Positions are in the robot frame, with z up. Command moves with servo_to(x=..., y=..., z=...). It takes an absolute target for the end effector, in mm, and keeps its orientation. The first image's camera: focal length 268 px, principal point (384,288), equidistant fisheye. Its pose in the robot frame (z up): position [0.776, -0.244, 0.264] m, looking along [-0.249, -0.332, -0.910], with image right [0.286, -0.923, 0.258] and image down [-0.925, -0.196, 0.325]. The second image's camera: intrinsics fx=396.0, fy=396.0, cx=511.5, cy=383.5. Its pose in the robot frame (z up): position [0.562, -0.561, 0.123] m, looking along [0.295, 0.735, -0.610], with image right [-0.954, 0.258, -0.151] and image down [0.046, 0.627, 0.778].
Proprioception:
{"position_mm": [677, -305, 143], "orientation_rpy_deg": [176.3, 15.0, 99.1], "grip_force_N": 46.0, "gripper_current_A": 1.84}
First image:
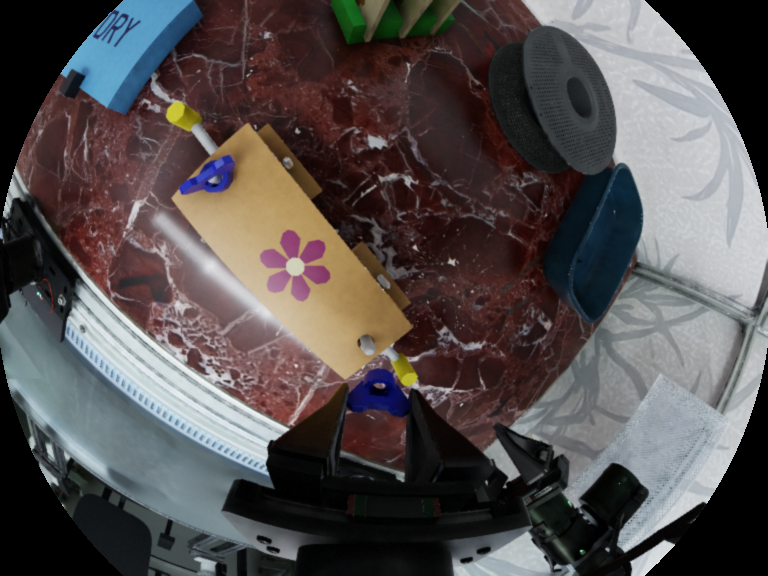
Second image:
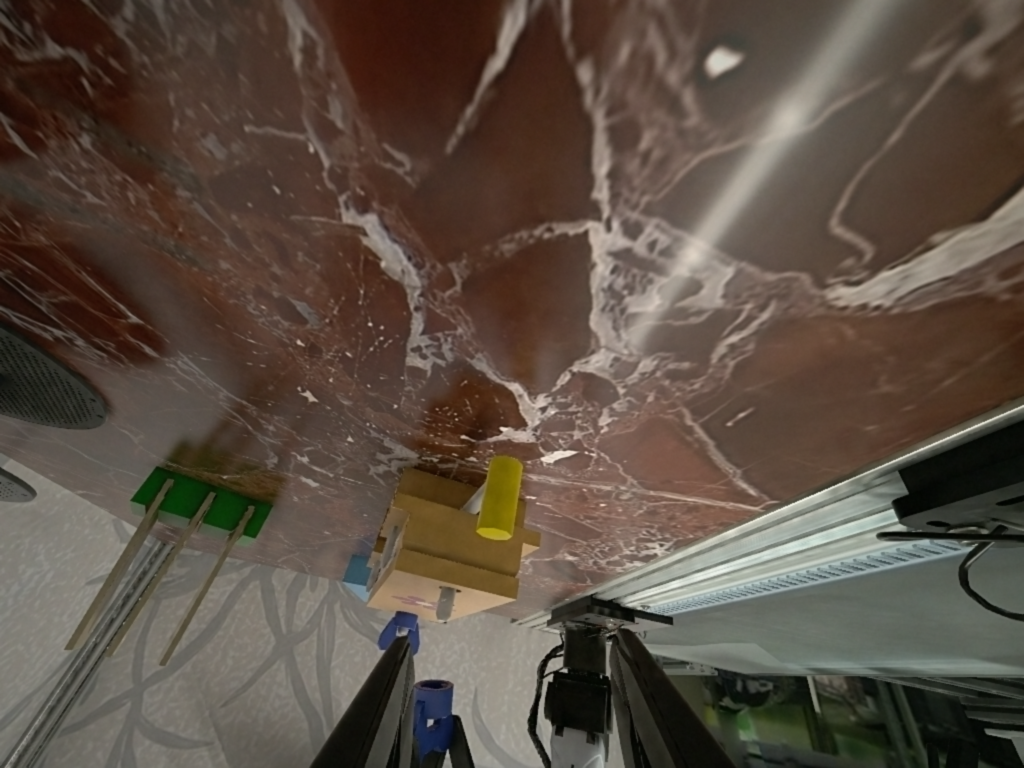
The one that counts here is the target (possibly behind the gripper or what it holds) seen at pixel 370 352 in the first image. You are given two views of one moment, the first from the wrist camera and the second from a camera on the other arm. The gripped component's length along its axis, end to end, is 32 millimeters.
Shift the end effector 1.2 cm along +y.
servo_to(x=677, y=-293, z=143)

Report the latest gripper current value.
1.84 A
